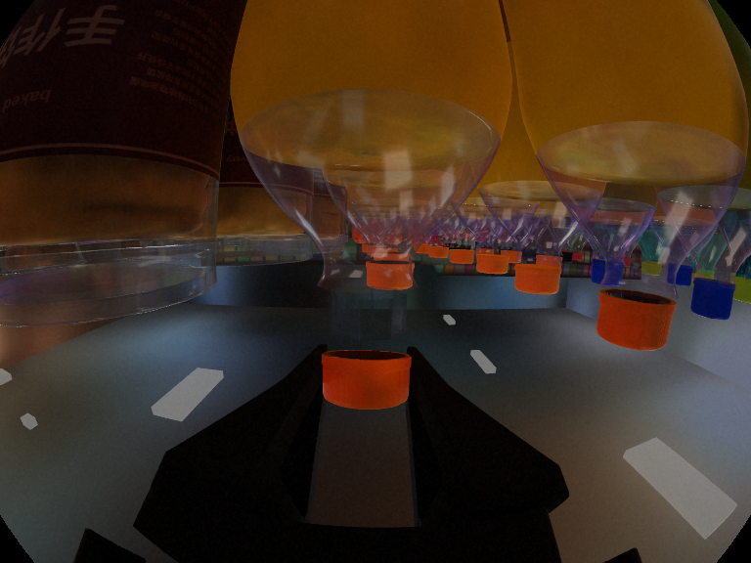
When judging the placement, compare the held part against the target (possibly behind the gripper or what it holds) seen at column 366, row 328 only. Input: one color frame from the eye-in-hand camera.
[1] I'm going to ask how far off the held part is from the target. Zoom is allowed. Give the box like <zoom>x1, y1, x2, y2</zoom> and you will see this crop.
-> <zoom>310, 270, 440, 400</zoom>
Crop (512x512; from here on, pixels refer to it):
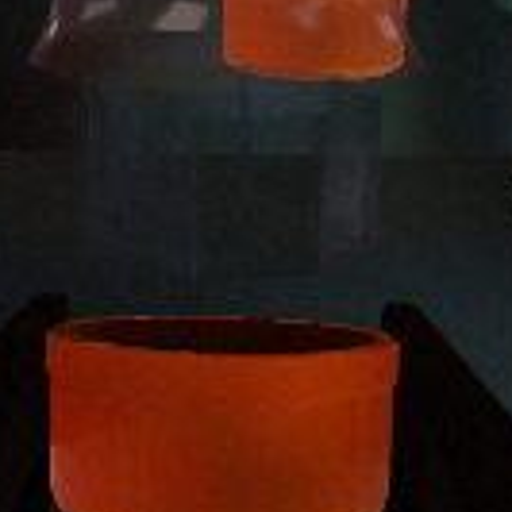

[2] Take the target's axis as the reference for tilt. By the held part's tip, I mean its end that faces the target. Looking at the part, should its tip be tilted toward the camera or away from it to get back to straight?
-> toward

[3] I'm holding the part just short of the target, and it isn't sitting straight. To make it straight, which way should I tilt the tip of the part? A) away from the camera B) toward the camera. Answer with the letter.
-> B
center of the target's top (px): [223, 232]
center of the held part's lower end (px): [223, 333]
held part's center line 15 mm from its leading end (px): [218, 496]
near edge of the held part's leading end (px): [224, 356]
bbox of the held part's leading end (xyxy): [45, 316, 401, 357]
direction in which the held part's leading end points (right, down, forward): [0.03, -0.99, 0.13]
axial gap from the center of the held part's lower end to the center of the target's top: 9.6 mm
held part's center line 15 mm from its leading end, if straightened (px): [222, 480]
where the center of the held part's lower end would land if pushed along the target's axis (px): [224, 231]
